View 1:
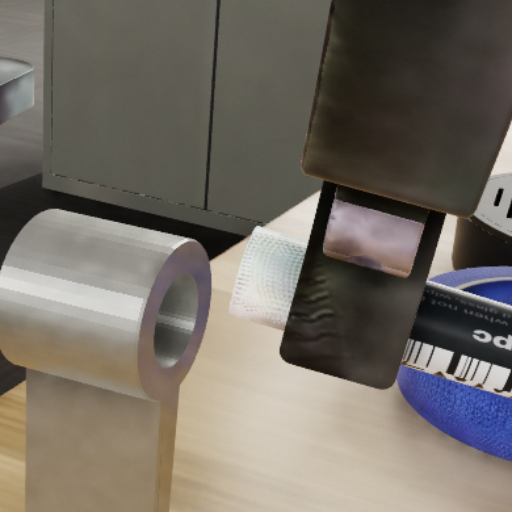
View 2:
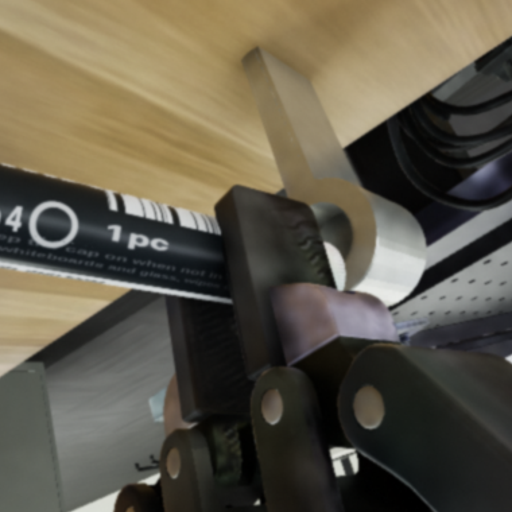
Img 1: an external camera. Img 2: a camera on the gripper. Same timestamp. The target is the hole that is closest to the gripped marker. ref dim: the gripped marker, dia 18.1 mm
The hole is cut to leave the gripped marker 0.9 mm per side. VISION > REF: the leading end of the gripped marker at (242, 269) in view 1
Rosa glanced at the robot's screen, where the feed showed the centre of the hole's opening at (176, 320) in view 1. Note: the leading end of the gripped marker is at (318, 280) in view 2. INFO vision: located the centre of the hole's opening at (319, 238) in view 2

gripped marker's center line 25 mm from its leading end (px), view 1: (365, 307)
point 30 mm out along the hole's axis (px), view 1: (313, 354)
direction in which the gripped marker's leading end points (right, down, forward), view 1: [-0.96, -0.29, 0.02]
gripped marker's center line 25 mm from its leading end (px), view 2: (232, 262)
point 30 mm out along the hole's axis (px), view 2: (251, 219)
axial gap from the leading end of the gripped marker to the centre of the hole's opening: 14.6 mm
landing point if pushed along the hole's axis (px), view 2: (348, 285)
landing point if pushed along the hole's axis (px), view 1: (175, 254)
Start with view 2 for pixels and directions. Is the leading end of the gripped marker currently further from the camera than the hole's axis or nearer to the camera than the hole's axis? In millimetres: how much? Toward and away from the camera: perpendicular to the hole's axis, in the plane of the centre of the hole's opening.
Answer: 11.5 mm nearer
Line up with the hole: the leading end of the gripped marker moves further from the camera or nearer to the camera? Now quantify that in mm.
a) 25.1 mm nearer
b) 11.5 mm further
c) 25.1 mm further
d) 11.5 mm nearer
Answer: b
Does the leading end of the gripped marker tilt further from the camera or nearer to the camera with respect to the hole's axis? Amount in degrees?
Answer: 16° nearer
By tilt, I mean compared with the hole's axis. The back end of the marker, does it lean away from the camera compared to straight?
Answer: Yes
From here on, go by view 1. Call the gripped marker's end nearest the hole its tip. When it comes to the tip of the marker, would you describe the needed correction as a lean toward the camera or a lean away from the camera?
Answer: Away
